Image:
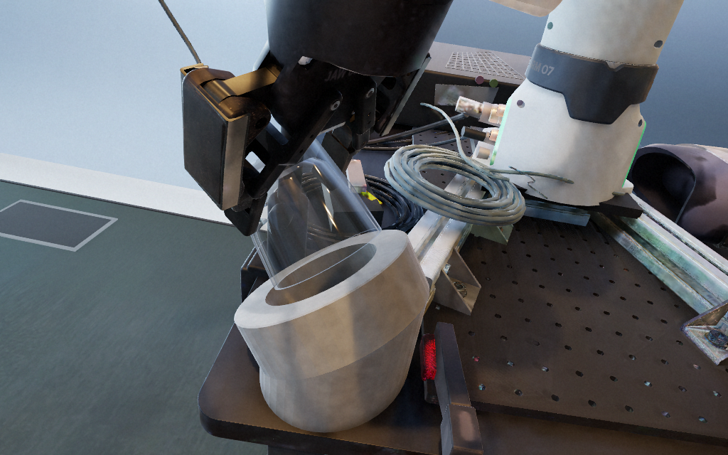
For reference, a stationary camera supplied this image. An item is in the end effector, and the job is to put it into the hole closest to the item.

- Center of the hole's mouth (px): (321, 272)
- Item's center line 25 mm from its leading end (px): (308, 223)
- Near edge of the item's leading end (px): (333, 266)
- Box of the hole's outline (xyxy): [265, 243, 376, 305]
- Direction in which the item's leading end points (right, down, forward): [0.48, 0.87, 0.12]
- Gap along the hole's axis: 9.5 mm
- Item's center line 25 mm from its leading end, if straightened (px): (311, 222)
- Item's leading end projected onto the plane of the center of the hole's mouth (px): (334, 270)
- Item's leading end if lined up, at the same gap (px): (314, 259)
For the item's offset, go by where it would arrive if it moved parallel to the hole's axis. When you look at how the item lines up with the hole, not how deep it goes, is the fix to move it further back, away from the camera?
Yes
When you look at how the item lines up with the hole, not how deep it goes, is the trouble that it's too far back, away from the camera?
No
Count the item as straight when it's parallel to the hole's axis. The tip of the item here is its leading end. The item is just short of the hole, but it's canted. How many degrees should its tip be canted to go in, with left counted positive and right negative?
+3°
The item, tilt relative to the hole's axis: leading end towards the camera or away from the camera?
Towards
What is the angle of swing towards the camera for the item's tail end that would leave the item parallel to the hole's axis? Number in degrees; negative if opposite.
6
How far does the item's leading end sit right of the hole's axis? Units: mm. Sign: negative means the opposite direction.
8.4
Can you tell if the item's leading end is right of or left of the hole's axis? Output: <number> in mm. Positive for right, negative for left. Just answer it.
8.4
